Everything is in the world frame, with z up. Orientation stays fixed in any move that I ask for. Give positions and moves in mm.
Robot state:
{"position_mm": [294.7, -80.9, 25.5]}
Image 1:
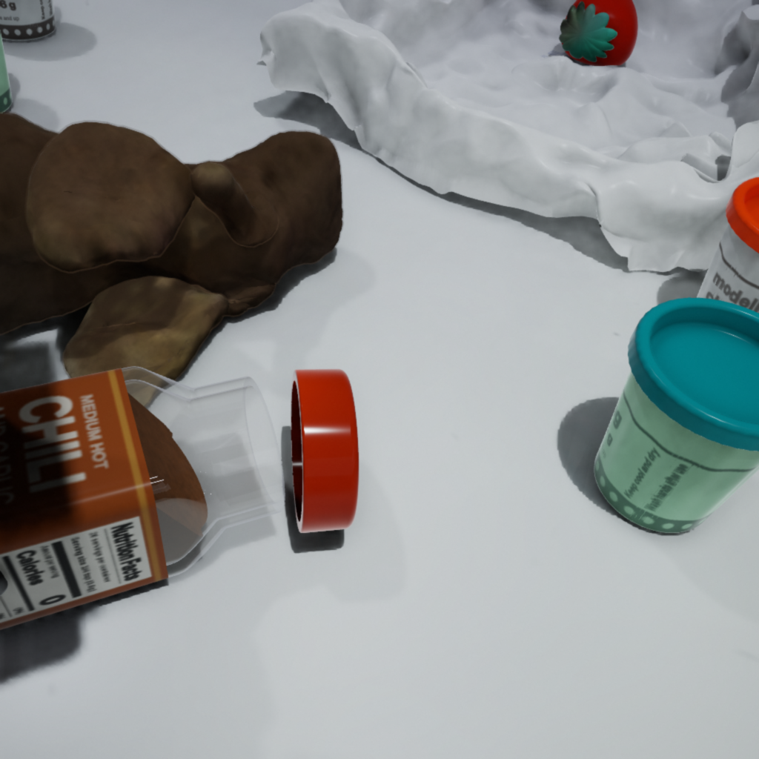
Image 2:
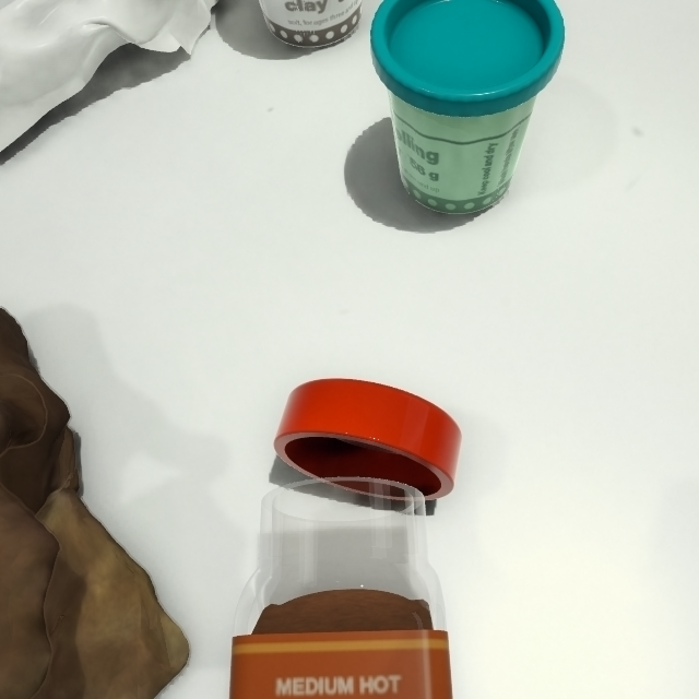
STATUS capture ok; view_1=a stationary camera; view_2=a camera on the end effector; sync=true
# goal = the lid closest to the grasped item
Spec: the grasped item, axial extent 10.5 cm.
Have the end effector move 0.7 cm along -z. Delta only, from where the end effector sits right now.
[0.0, 0.0, -7.0]
